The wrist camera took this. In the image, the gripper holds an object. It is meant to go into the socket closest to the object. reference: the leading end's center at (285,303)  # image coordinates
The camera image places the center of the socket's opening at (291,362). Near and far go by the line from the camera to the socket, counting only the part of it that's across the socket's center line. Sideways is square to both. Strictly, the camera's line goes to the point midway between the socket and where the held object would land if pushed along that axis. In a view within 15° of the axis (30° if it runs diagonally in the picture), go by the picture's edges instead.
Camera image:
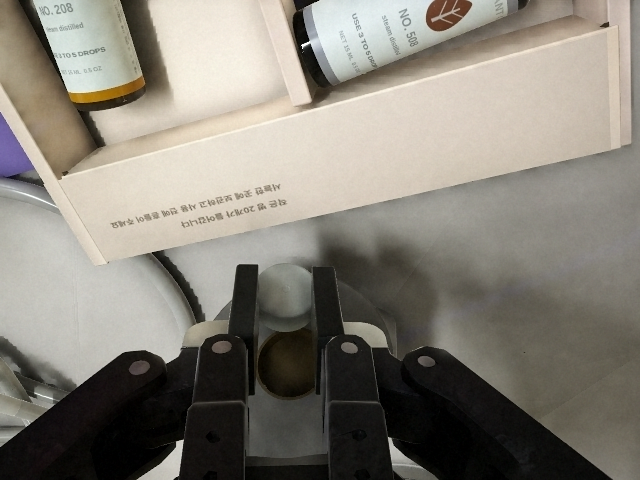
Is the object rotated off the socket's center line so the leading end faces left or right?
Left
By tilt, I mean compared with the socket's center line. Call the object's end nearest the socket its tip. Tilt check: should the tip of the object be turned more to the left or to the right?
right
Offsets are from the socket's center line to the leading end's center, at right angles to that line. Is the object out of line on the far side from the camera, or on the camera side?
On the far side from the camera, 14.0 mm.
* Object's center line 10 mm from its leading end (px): (285,289)
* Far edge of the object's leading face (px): (271,279)
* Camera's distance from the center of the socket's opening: 19.5 cm
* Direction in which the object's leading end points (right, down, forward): [-0.07, 0.58, 0.81]
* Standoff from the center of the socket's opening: 13.8 mm
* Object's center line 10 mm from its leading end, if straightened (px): (278,291)
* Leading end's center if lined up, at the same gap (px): (282,348)
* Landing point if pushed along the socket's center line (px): (293,318)
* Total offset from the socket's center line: 16.4 mm
